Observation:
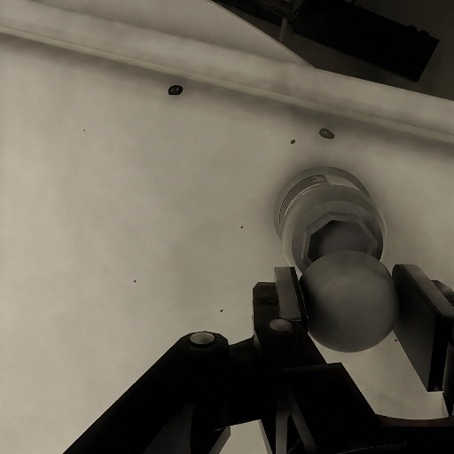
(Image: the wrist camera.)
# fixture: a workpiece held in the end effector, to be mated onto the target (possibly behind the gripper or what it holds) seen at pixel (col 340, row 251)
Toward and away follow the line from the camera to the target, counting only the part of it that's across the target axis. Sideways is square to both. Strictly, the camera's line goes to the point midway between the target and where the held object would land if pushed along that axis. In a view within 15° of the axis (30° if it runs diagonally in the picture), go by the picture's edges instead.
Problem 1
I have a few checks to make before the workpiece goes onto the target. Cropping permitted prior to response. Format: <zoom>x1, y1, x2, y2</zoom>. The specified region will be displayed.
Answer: <zoom>224, 150, 454, 380</zoom>
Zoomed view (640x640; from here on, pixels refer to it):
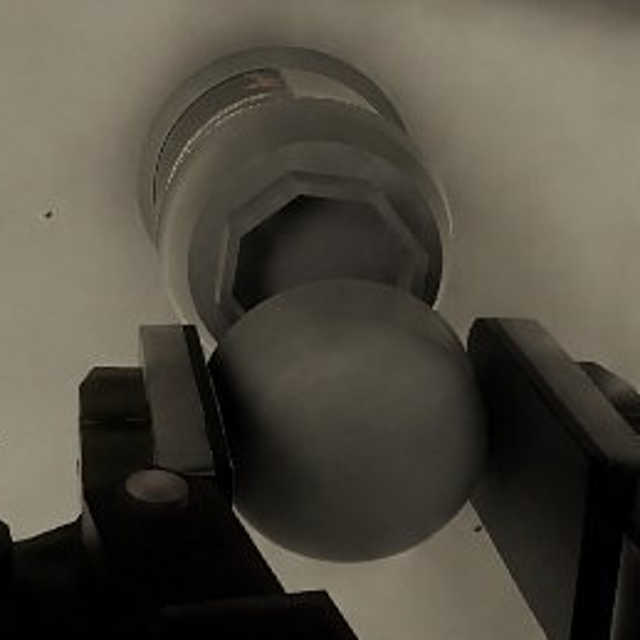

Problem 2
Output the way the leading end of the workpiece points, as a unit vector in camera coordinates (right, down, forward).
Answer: [0.02, -0.32, 0.95]

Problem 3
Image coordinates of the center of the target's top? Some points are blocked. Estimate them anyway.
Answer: x=322, y=282

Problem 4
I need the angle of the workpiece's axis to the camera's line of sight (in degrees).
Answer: 28 degrees

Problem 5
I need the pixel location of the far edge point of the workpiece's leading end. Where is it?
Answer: x=382, y=518

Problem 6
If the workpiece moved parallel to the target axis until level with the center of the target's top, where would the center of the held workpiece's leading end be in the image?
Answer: x=324, y=378

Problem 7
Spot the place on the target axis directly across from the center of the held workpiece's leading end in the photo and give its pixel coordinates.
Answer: x=333, y=306

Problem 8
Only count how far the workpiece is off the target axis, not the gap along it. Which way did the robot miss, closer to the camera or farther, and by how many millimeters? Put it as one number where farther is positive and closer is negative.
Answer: +11.1 mm

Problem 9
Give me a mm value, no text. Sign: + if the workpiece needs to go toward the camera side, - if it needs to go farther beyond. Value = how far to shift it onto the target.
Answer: 11.1

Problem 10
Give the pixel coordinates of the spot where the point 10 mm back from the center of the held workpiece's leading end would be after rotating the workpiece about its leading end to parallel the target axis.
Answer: x=347, y=438

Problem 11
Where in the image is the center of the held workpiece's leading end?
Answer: x=335, y=407

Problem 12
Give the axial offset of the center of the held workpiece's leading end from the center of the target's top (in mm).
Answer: 10.5 mm

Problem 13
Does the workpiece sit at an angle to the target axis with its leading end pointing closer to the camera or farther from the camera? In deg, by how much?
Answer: Closer, 8 degrees

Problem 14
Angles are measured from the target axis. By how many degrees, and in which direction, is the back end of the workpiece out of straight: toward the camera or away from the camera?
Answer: 8°, away from the camera
